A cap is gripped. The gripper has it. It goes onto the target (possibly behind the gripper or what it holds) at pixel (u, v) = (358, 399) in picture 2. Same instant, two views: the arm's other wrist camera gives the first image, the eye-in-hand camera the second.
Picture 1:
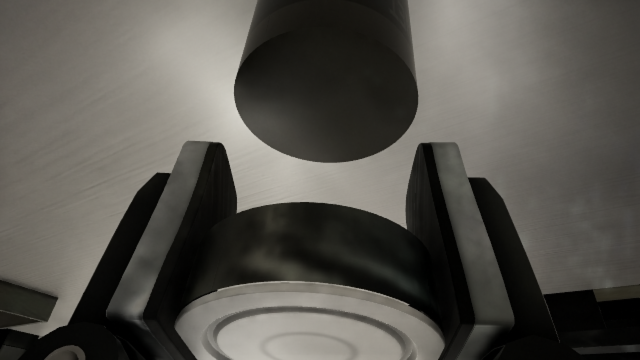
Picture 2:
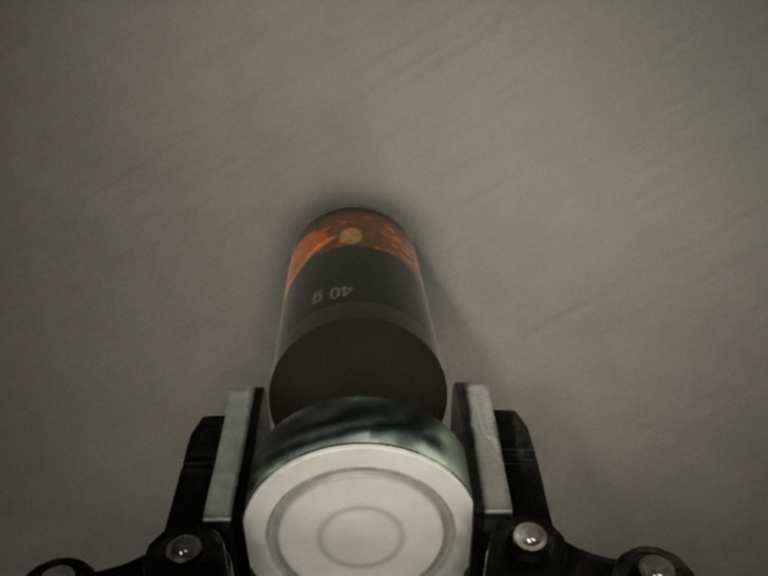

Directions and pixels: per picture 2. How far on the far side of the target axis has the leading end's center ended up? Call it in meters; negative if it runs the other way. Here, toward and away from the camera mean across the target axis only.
-0.0035

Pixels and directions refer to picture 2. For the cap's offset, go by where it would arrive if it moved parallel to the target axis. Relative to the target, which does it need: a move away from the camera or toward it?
away

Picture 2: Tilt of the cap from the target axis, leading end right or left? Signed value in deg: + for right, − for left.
1

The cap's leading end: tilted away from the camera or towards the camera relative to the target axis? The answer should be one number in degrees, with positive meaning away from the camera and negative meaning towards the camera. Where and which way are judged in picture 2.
-8

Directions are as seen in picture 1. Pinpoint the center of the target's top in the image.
[325, 108]

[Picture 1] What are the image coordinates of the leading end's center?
[314, 275]

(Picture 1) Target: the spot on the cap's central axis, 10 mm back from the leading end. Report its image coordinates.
[310, 333]

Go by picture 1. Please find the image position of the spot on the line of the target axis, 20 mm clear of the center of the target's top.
[319, 182]

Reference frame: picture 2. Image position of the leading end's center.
[360, 484]

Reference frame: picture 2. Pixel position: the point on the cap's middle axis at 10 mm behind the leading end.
[360, 525]

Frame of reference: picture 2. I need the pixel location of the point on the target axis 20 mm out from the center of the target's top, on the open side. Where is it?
[360, 448]

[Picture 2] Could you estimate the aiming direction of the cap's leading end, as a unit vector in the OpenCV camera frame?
[-0.03, -0.51, 0.86]

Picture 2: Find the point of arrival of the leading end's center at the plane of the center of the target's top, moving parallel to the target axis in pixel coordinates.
[357, 385]

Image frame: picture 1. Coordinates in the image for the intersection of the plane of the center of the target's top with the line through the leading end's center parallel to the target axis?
[326, 119]

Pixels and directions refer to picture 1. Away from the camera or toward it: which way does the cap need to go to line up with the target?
toward

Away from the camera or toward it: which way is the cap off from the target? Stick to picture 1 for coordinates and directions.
away
